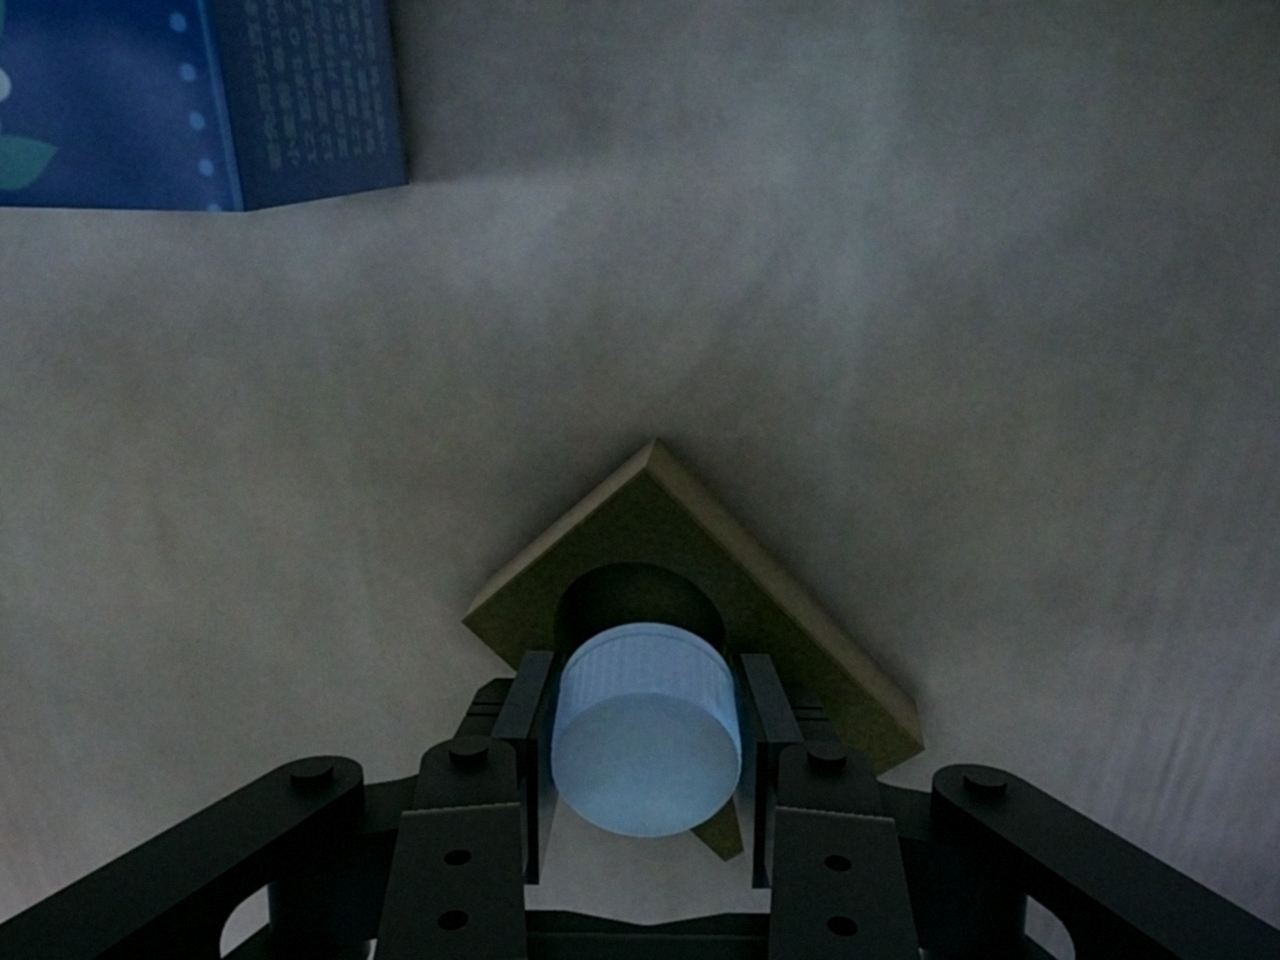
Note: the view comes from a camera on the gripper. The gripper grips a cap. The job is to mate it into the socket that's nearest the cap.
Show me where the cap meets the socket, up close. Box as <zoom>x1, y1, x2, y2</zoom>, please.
<zoom>400, 460, 830, 890</zoom>
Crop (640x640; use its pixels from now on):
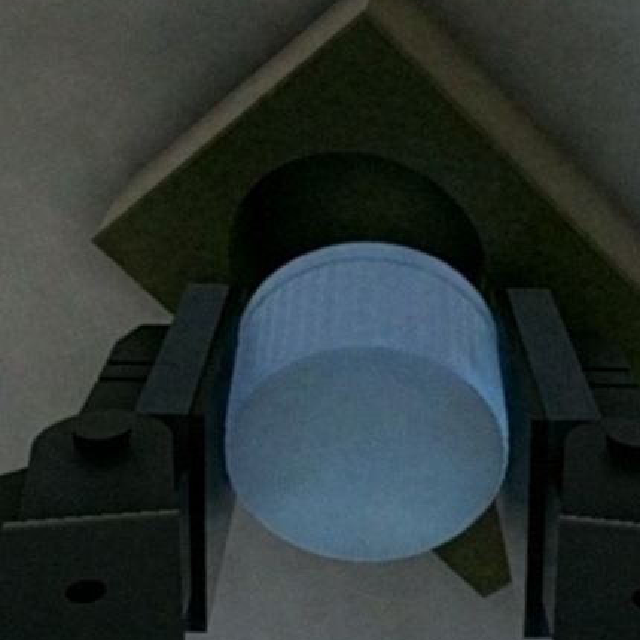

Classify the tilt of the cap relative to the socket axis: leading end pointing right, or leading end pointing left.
Left

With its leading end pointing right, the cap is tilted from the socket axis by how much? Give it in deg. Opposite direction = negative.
-8

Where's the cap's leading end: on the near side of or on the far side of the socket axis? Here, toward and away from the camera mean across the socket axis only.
Far side

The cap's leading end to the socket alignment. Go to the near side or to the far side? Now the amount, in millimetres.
Near side, 2.5 mm

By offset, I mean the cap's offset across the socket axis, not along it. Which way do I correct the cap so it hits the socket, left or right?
left

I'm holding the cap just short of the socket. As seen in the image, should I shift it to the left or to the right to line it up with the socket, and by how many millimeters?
To the left, 4.0 mm

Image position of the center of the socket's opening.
(354, 265)

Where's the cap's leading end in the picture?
(367, 351)

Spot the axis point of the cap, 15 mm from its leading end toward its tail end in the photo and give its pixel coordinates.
(366, 440)

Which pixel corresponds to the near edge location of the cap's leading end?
(395, 243)

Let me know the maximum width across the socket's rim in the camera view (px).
261 px

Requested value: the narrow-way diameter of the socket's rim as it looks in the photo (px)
214 px

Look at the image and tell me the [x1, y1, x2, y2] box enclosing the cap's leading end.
[236, 241, 497, 451]

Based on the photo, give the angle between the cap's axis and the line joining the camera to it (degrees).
38°

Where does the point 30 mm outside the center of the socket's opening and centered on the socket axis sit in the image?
(308, 430)

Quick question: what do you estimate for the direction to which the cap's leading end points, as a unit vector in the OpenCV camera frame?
[0.01, -0.41, 0.91]

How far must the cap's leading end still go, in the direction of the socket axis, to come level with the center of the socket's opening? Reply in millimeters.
12.1 mm

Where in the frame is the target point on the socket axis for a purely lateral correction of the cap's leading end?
(338, 325)

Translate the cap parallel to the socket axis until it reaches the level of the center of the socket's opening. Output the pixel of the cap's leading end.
(381, 290)
